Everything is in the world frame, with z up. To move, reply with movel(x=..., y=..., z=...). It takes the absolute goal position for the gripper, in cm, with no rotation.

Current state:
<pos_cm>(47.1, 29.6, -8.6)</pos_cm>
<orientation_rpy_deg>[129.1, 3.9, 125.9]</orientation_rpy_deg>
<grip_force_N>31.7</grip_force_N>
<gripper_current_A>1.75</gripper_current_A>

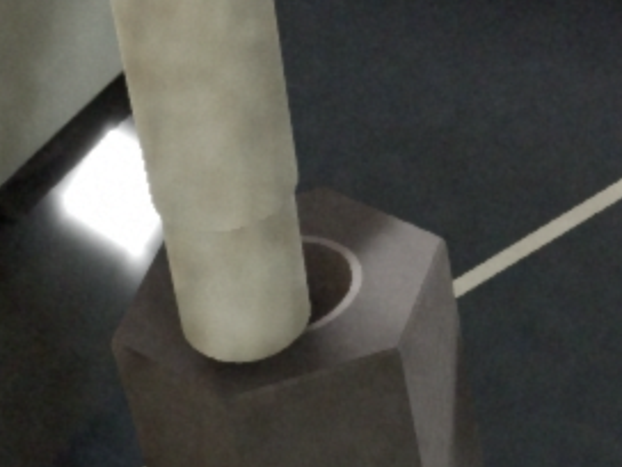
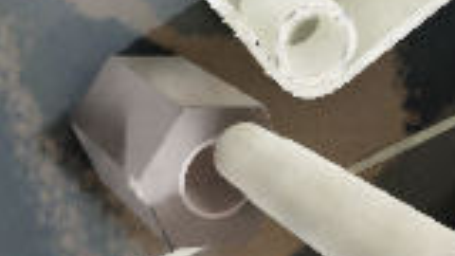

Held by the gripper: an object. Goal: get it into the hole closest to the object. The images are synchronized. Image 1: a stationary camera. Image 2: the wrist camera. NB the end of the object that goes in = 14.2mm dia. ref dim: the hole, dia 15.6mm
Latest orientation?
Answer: [129.1, 3.9, 125.9]

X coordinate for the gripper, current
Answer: 47.1
